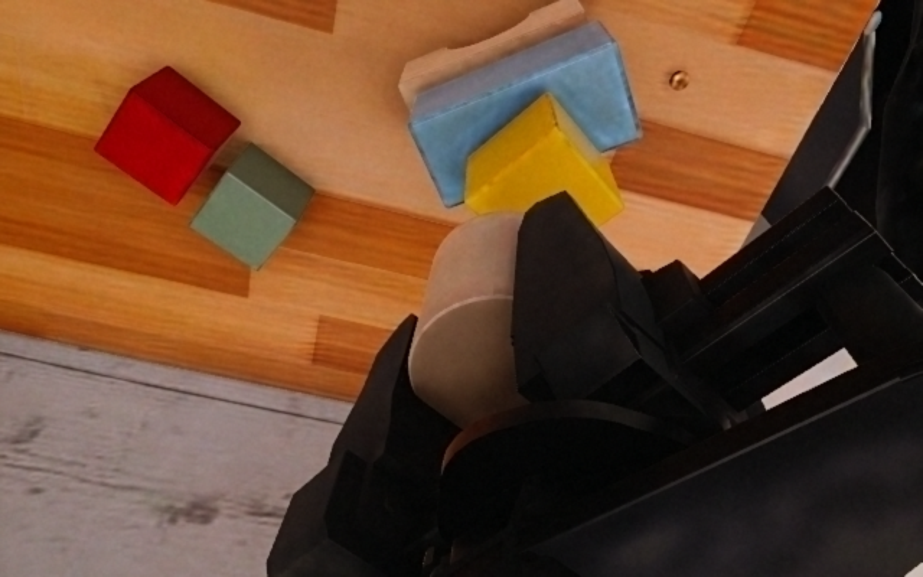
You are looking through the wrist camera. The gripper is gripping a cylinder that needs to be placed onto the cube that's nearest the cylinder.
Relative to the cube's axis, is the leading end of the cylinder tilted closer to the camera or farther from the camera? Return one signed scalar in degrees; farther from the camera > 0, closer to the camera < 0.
2
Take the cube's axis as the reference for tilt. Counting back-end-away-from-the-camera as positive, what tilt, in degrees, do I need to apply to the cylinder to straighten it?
2 degrees
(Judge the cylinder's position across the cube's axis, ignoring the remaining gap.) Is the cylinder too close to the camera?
Yes.
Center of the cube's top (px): (544, 206)
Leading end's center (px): (506, 277)
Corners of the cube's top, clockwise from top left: (462, 203), (557, 126), (627, 209), (533, 276)
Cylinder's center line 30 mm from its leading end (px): (503, 374)
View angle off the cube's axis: 27 degrees
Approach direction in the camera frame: [0.03, -0.55, 0.84]
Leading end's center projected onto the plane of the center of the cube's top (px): (502, 189)
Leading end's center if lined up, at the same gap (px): (559, 297)
